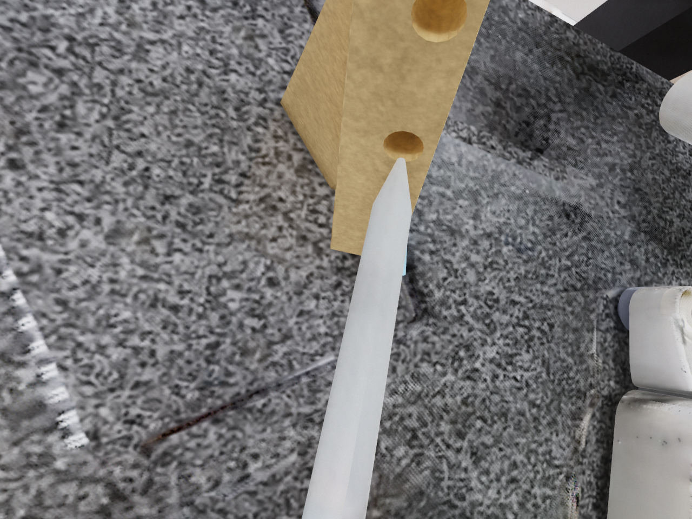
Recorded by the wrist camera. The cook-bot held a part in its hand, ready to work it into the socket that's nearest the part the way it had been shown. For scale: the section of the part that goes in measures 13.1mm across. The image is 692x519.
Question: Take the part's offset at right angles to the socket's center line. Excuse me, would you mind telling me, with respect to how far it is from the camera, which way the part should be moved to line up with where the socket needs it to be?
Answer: Farther from the camera
